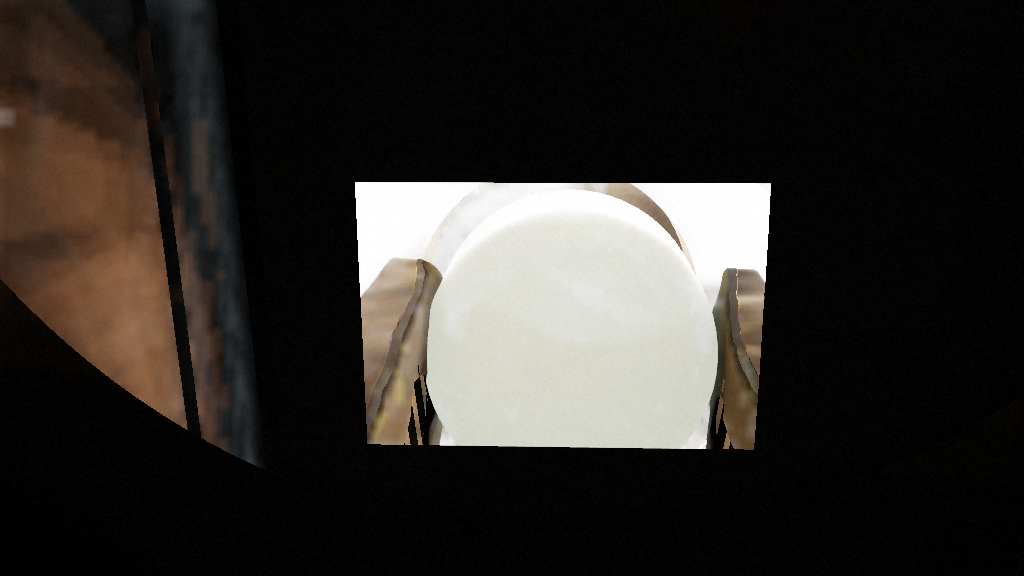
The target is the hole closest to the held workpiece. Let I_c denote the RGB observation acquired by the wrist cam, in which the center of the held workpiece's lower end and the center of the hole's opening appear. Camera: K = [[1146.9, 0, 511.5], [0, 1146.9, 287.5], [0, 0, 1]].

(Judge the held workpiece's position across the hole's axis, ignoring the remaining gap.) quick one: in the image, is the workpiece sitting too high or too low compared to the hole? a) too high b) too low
b
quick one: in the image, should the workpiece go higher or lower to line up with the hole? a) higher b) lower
a
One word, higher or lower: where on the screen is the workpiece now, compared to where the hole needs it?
lower
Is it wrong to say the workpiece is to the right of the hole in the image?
No
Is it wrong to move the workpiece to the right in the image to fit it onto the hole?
Yes
